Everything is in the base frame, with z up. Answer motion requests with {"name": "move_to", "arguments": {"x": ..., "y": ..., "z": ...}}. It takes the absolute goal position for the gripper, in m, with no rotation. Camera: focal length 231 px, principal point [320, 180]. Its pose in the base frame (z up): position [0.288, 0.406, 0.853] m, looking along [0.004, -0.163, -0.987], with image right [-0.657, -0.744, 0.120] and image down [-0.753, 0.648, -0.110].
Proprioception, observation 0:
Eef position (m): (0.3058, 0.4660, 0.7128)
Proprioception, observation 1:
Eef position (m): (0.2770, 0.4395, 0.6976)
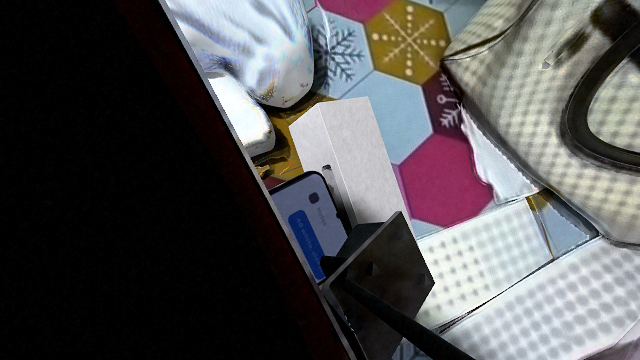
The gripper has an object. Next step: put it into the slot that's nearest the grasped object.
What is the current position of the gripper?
(0.2770, 0.4395, 0.6976)
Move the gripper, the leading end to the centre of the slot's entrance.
{"name": "move_to", "arguments": {"x": 0.2736, "y": 0.4373, "z": 0.6897}}
